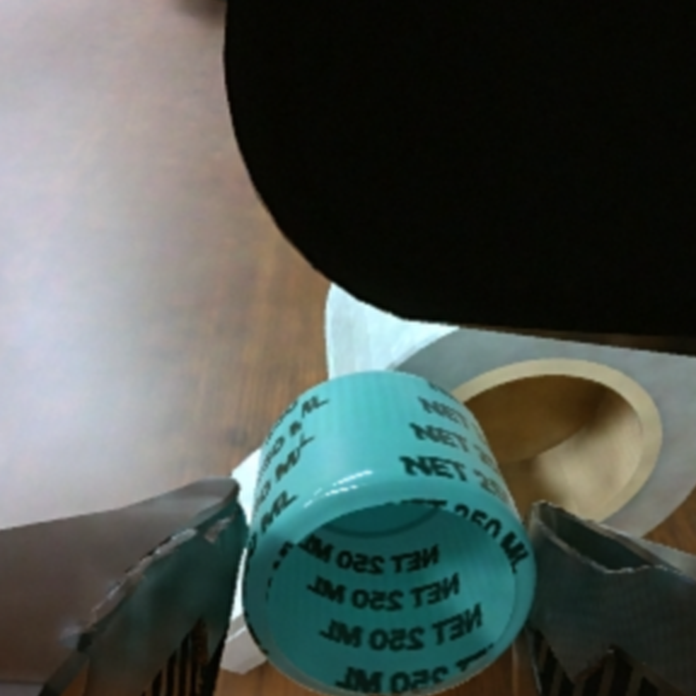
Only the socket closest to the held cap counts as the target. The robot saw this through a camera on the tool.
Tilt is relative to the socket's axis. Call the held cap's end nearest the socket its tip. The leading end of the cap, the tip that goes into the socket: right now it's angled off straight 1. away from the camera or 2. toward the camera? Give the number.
1
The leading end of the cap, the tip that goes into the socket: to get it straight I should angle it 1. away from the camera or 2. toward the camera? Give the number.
2
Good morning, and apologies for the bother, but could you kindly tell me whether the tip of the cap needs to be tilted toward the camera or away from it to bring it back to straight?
Toward
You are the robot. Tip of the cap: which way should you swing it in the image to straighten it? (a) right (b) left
a
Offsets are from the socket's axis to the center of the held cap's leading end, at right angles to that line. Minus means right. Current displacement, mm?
22.4 mm
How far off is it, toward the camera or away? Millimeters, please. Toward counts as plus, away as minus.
+11.0 mm
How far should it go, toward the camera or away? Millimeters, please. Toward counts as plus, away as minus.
-11.0 mm
